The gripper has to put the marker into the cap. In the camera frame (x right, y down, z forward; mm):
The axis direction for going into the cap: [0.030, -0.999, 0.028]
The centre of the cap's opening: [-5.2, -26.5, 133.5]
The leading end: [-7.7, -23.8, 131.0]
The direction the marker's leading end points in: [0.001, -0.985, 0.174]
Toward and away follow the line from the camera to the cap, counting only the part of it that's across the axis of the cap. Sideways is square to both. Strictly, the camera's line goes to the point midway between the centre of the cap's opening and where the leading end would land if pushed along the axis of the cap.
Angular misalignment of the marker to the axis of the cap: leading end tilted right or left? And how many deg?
Left, 1°

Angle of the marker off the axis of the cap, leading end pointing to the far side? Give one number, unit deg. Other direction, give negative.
9

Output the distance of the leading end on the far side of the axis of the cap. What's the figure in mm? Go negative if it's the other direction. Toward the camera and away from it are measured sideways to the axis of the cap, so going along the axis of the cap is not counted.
-2.3

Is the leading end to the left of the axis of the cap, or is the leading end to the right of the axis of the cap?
Left
